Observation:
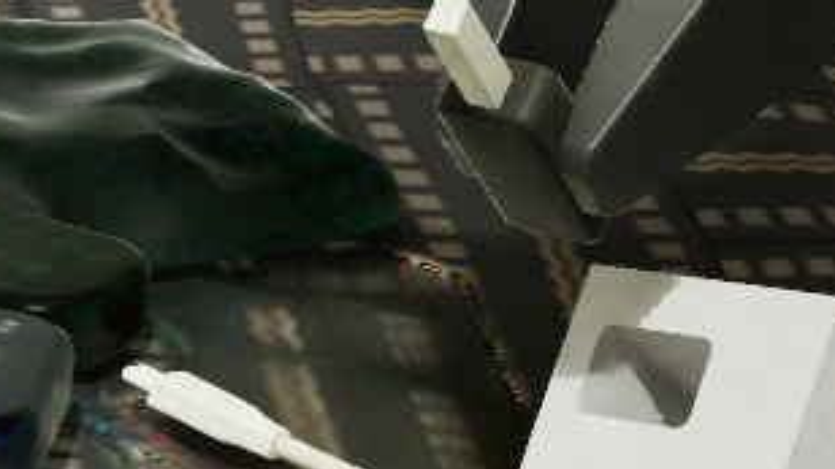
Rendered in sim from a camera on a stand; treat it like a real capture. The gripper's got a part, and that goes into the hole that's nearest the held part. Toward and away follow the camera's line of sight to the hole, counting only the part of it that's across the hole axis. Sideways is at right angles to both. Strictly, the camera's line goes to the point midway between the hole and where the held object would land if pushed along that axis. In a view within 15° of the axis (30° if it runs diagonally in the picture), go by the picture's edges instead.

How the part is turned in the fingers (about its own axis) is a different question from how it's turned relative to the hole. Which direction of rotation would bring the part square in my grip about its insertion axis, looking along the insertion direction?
Clockwise
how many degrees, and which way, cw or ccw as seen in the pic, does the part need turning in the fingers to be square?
4° cw
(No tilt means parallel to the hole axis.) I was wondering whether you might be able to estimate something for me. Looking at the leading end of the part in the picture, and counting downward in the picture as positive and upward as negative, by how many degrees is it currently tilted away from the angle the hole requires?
+10°
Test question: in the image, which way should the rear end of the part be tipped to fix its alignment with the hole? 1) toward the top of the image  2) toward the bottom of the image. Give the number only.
2
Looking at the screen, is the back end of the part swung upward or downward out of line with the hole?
upward
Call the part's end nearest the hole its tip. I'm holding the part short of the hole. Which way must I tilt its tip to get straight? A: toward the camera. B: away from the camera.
A
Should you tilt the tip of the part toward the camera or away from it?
toward
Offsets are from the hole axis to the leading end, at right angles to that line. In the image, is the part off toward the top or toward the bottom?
Top
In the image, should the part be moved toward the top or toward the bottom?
Bottom
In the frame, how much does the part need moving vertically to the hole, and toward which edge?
8 mm, toward the bottom edge
